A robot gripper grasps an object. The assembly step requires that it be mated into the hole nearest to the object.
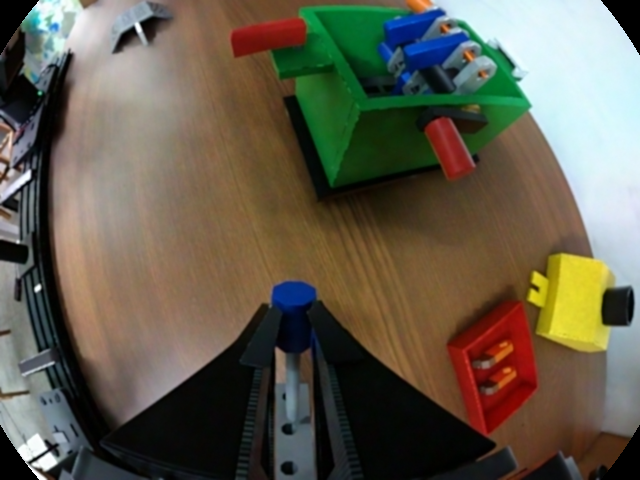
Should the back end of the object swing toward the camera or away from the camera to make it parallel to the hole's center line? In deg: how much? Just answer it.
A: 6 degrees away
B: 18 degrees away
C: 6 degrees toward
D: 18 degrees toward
A
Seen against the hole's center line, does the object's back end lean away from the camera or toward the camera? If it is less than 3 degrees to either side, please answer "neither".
Toward
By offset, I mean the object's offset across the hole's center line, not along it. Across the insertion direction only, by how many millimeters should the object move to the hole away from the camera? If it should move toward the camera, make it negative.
-3 mm
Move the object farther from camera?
No
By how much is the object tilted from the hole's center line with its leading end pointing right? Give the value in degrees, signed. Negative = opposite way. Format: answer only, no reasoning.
0
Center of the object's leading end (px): (292, 420)
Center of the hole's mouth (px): (289, 429)
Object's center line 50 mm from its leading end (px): (292, 368)
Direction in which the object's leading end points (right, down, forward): [-0.07, 0.94, 0.35]
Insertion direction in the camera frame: [-0.06, 0.97, 0.25]
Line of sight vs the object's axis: 29 degrees
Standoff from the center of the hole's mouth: 5 mm
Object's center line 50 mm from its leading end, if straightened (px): (292, 360)
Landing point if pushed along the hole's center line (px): (292, 424)
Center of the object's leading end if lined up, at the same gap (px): (288, 425)
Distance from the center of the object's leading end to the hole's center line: 4 mm
